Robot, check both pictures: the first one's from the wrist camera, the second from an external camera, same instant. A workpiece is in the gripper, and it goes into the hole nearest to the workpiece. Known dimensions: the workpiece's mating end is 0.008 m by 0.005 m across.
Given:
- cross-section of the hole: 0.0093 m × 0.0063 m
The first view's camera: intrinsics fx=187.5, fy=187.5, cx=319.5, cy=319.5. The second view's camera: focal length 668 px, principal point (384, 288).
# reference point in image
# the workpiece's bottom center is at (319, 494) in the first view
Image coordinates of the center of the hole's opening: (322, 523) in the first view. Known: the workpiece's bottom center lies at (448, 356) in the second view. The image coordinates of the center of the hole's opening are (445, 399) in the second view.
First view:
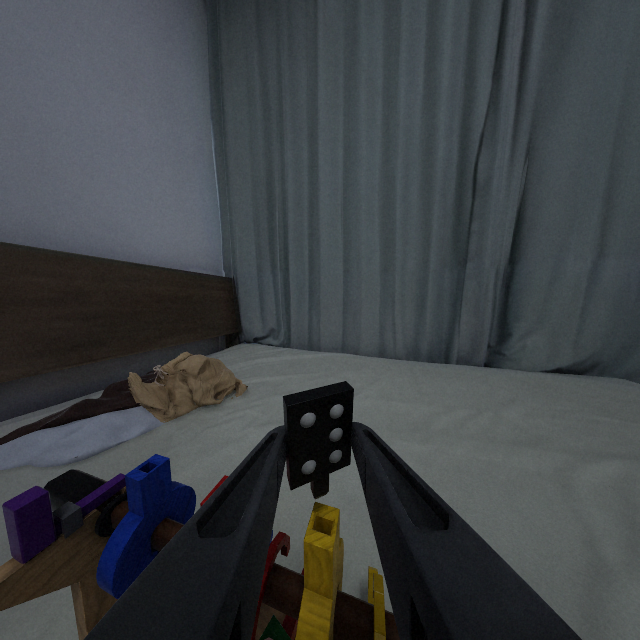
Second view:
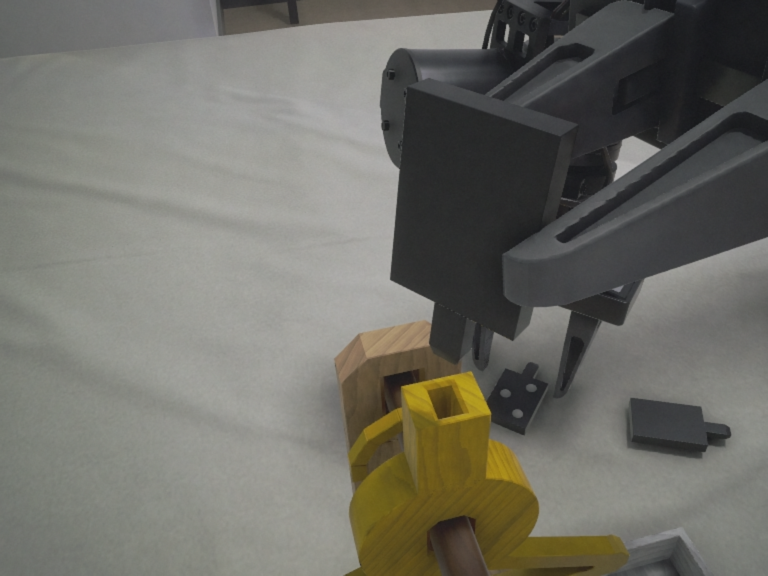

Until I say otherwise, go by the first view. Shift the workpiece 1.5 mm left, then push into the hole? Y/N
No. That move goes the wrong way. Tilt the workpiece's top 8° to the far side, pivoting on its bottom. Roll it 38° clockwise, as seen from its top. Move the workpiece 1.5 mm right. Then slide it straight in.
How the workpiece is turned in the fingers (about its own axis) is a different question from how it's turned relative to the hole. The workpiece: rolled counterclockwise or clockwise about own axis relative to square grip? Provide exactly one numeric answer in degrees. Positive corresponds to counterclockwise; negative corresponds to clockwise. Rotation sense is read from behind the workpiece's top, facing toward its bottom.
+21
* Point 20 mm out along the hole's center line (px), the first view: (322, 487)
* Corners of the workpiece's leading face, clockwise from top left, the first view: (311, 492), (324, 486), (327, 495), (314, 501)
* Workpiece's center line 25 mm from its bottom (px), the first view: (319, 453)
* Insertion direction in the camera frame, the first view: [0.00, 1.00, 0.10]
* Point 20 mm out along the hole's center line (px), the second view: (445, 338)
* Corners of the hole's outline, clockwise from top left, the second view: (424, 386), (452, 380), (466, 412), (437, 418)
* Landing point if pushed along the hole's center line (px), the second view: (447, 404)
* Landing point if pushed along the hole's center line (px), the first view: (319, 522)
